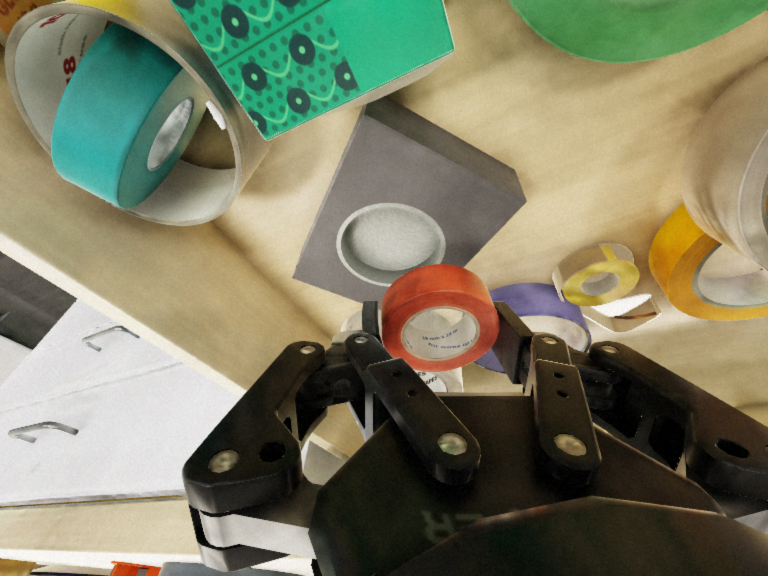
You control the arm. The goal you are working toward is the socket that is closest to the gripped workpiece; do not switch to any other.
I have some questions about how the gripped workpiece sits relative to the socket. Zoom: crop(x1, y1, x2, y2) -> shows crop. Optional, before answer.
crop(300, 70, 620, 390)
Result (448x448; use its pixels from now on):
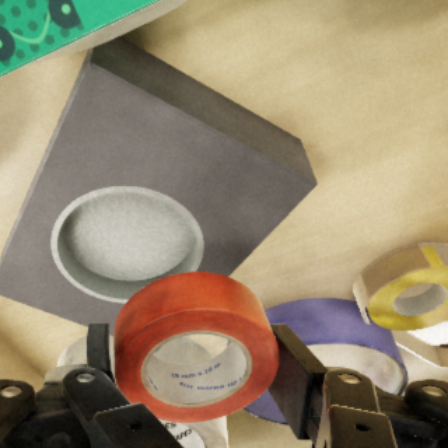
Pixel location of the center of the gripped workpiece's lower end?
(188, 332)
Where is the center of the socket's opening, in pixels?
(126, 251)
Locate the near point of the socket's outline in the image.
(123, 191)
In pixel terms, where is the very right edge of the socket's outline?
(197, 251)
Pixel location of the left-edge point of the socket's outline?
(57, 251)
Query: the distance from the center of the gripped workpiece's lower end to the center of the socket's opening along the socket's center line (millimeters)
32.2 mm
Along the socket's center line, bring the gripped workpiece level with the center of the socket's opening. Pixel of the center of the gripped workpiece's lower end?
(185, 270)
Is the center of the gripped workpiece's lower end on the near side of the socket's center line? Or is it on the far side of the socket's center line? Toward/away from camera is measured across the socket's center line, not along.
far side
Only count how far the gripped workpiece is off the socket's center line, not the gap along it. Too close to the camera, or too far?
Too far.
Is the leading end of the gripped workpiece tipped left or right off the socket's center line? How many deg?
left, 5°
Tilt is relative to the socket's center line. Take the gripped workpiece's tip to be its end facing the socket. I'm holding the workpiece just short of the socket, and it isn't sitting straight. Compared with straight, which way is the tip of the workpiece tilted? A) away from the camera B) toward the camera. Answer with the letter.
A
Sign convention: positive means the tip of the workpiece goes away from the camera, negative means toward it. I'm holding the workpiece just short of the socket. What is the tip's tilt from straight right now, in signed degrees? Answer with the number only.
8
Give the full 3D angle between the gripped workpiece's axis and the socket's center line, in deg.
10°
